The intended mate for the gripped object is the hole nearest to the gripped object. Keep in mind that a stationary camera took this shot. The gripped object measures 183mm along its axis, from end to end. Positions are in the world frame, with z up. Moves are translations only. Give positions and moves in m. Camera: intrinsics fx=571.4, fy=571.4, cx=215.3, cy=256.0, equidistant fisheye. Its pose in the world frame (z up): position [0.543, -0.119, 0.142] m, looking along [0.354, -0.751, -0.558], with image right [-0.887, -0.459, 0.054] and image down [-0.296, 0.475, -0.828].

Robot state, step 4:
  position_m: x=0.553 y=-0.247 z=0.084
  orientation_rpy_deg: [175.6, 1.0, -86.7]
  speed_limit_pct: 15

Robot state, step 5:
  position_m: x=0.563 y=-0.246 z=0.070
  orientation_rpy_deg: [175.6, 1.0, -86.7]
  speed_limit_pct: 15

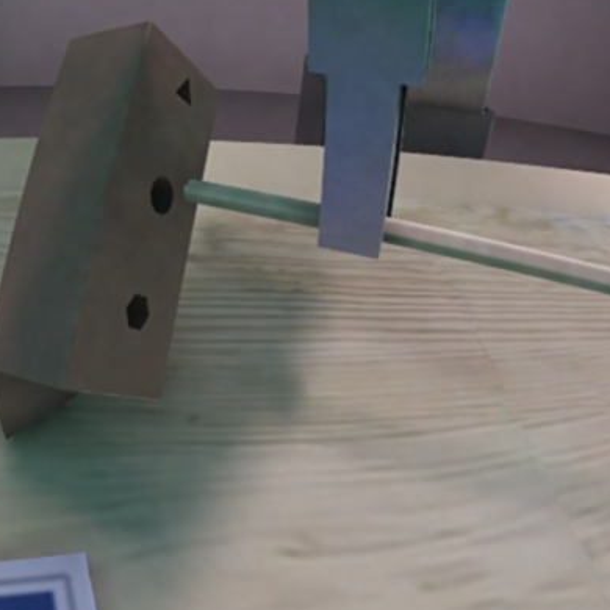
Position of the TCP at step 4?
x=0.553 y=-0.247 z=0.084
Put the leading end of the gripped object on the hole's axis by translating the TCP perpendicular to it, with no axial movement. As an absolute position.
x=0.563 y=-0.244 z=0.069
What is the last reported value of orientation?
[175.6, 1.0, -86.7]
